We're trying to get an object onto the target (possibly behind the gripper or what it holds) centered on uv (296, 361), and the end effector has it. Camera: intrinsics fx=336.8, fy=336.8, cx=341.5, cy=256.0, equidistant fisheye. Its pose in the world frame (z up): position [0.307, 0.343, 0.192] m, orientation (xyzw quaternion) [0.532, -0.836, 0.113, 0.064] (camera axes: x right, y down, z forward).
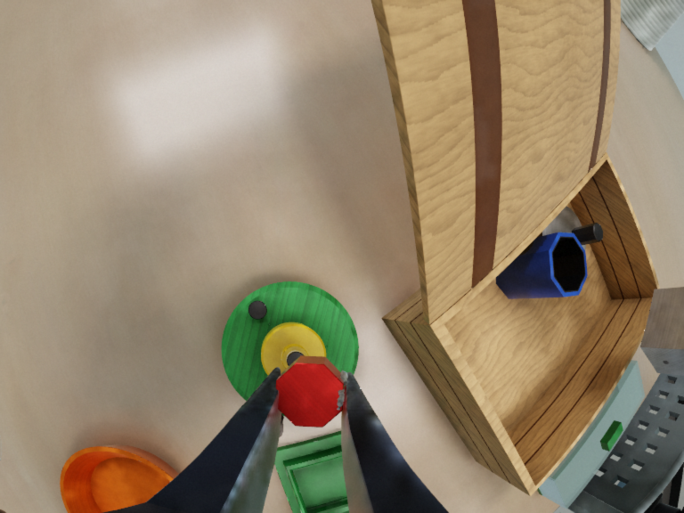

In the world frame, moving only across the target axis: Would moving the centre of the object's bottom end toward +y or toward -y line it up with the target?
+y

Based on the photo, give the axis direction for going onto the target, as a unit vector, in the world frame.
[0.00, 0.00, -1.00]

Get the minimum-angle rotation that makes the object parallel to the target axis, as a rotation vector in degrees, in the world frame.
[10, -6, 0]

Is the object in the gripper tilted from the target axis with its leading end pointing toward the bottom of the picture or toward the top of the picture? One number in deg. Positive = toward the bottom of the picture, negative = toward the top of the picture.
+1

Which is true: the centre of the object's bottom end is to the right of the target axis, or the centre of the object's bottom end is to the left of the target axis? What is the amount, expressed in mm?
2 mm right

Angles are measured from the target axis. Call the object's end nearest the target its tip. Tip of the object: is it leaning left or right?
Right.

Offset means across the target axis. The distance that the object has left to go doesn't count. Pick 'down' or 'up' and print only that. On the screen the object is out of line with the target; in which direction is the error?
down

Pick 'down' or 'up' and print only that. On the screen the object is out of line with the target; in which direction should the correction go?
up

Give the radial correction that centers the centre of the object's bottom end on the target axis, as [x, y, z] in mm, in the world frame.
[3.5, 1.0, 0.0]

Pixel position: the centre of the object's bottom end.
[312, 384]

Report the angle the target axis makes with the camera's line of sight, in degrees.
12

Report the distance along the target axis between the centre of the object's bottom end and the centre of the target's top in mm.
Unclear when looking along the axis: about 25 to 41 mm. A side view would help.

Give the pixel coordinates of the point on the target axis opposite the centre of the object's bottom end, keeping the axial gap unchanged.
[305, 377]

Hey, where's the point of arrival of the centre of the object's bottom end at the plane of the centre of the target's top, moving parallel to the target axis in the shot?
[302, 367]
